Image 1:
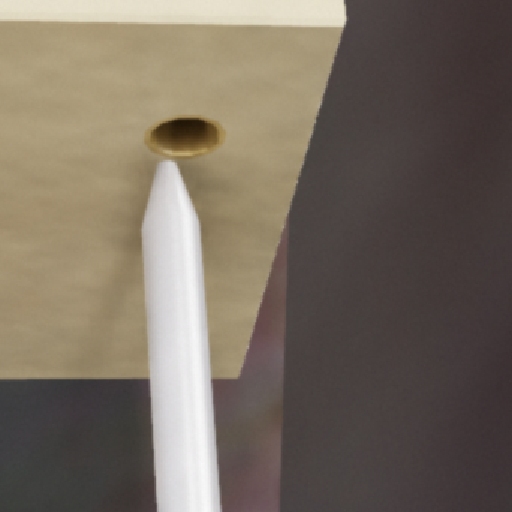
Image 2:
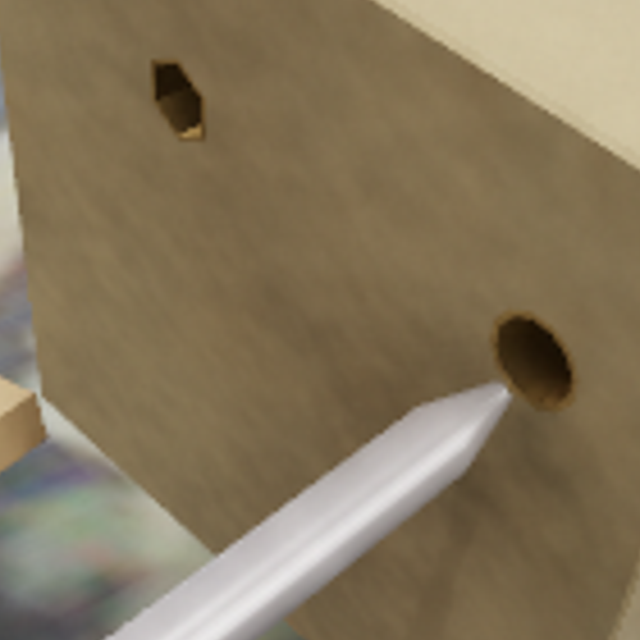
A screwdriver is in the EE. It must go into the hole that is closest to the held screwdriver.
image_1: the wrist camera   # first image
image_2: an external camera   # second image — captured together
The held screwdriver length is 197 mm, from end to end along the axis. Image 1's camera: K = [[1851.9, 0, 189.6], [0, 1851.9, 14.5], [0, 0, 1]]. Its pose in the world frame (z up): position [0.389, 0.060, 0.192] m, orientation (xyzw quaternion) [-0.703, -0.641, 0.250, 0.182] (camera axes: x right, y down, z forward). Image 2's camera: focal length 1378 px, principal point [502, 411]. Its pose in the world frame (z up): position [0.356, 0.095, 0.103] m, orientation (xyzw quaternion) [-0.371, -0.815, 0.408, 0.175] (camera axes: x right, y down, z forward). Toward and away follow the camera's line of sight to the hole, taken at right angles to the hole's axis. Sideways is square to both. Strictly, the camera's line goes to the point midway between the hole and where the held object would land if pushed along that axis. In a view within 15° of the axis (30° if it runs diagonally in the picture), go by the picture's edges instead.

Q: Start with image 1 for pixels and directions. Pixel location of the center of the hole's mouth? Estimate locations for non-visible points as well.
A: [184, 137]
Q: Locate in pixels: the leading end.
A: [166, 165]
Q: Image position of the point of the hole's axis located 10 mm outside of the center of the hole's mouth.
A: [190, 235]
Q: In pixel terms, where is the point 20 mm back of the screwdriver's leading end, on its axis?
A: [179, 375]
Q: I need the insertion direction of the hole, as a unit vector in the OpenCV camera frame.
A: [-0.05, -0.81, 0.58]
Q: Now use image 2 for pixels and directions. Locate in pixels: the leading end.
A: [500, 393]
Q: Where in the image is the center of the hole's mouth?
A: [533, 361]
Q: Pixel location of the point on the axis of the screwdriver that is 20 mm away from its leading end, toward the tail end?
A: [270, 570]
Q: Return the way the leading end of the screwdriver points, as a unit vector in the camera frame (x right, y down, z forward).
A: [0.66, -0.52, 0.55]
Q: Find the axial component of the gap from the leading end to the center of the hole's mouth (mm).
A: 1 mm
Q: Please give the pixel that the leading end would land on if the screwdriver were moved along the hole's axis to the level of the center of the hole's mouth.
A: [509, 387]
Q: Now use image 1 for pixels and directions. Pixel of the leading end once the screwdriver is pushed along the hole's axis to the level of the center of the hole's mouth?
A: [166, 157]
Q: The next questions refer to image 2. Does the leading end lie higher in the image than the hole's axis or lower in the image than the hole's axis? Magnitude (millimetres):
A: lower, 1 mm
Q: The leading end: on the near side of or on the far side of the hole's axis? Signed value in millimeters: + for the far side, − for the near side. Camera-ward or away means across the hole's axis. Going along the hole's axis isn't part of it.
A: 4
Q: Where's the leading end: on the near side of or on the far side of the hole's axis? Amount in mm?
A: far side, 4 mm
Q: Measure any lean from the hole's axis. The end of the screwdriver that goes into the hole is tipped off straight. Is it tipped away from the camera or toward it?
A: toward
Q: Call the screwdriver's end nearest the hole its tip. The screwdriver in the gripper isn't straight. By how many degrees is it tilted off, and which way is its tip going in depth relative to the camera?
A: 3°, tip toward the camera
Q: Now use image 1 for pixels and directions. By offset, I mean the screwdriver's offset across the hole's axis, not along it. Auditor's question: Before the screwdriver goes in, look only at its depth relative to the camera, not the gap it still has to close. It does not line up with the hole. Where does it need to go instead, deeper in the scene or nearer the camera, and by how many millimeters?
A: Nearer the camera, 3 mm
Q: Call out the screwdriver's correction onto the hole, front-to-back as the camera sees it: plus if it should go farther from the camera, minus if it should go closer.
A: -3 mm
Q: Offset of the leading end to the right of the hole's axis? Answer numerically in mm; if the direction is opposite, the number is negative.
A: -2
